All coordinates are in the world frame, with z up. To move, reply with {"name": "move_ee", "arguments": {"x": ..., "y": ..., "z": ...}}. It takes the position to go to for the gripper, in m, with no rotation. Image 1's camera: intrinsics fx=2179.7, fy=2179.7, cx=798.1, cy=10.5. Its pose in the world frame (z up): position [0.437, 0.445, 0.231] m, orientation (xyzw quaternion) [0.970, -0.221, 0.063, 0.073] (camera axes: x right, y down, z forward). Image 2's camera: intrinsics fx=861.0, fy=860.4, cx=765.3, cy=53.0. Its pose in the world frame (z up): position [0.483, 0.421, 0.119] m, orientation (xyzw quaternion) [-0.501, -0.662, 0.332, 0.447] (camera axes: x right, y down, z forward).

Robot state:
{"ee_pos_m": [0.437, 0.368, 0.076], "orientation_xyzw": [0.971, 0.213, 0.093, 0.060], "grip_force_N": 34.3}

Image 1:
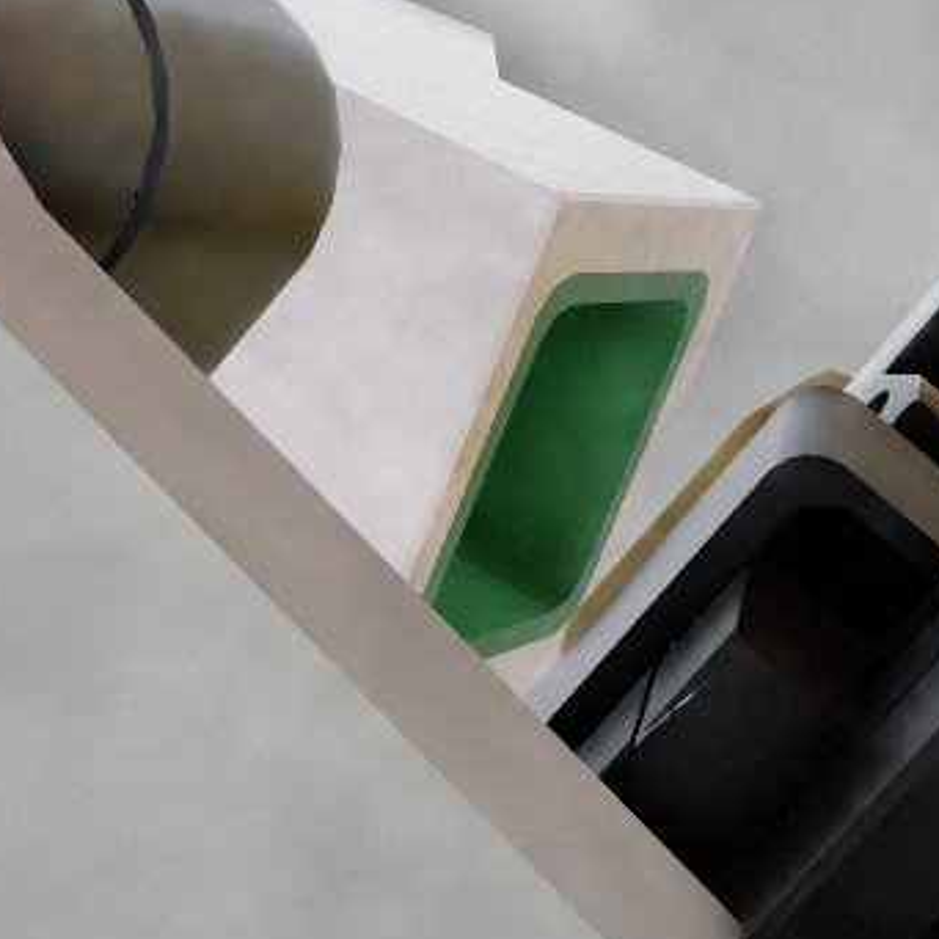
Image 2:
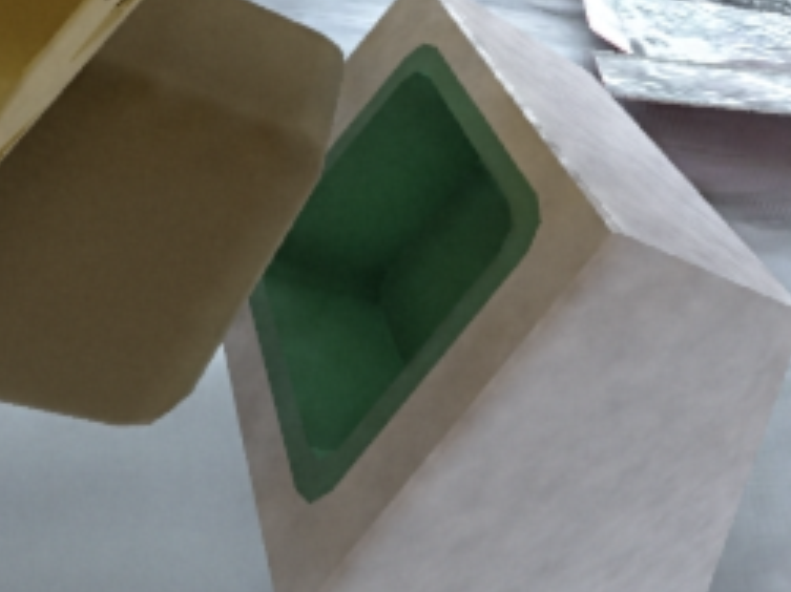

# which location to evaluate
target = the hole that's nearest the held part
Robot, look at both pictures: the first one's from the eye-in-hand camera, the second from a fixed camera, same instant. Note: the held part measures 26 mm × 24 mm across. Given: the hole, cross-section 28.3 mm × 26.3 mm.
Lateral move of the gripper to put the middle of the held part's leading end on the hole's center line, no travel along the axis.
{"name": "move_ee", "arguments": {"x": 0.435, "y": 0.365, "z": 0.075}}
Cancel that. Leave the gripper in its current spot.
{"name": "move_ee", "arguments": {"x": 0.437, "y": 0.368, "z": 0.076}}
